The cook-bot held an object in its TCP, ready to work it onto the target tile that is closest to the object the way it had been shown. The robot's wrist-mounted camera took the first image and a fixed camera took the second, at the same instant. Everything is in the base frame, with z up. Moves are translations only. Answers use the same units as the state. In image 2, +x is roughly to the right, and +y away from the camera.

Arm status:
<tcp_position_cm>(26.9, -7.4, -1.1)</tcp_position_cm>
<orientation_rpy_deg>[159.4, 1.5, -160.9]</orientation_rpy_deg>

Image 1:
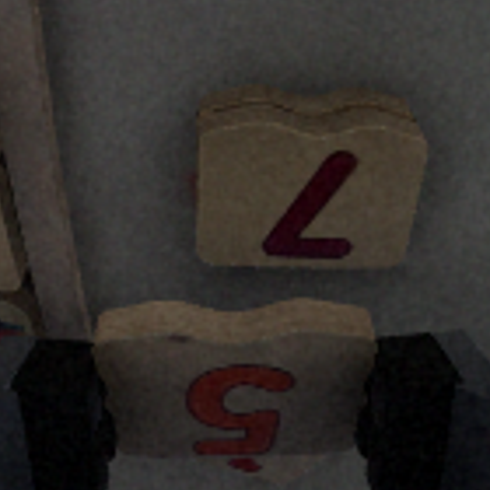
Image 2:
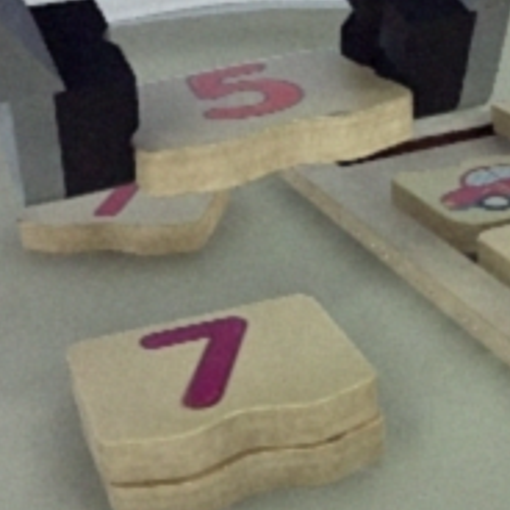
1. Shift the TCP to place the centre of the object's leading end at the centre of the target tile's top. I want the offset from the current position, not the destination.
(-0.7, -1.5, -2.4)
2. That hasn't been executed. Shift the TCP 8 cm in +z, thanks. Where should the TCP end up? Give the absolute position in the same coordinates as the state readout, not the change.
(26.9, -7.4, 6.9)
